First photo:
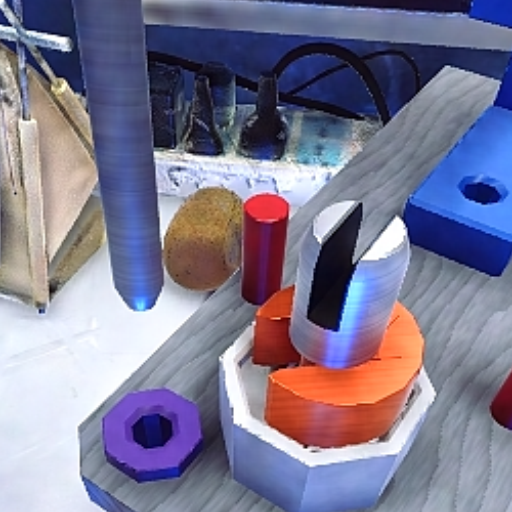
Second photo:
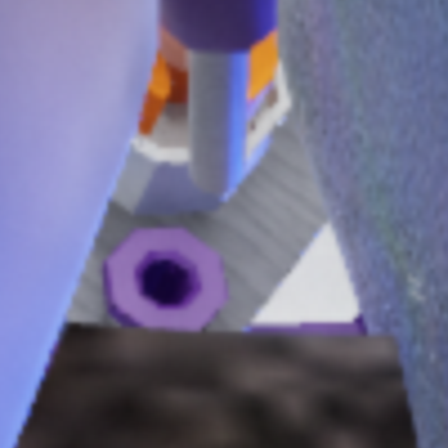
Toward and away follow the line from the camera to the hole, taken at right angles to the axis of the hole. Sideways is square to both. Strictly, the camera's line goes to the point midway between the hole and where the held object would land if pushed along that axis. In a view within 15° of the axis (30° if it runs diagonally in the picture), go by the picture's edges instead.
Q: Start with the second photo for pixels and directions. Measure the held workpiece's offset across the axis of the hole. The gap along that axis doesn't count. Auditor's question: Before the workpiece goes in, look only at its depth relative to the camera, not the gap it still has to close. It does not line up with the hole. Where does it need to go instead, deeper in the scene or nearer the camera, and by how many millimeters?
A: Nearer the camera, 1 mm
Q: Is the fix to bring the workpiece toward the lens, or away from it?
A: Toward the lens, 1 mm.
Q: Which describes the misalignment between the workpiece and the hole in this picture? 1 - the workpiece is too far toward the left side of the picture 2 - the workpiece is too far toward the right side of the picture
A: 1
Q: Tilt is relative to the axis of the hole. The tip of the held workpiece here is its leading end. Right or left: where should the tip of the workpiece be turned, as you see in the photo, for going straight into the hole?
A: left
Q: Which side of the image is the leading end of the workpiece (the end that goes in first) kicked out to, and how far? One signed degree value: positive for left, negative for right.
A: -12.5°
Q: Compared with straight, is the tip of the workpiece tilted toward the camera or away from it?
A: The tip is tilted 6.7° away from the camera.
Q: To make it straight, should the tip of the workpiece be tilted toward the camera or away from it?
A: The tip should be tilted 6.7° toward the camera.
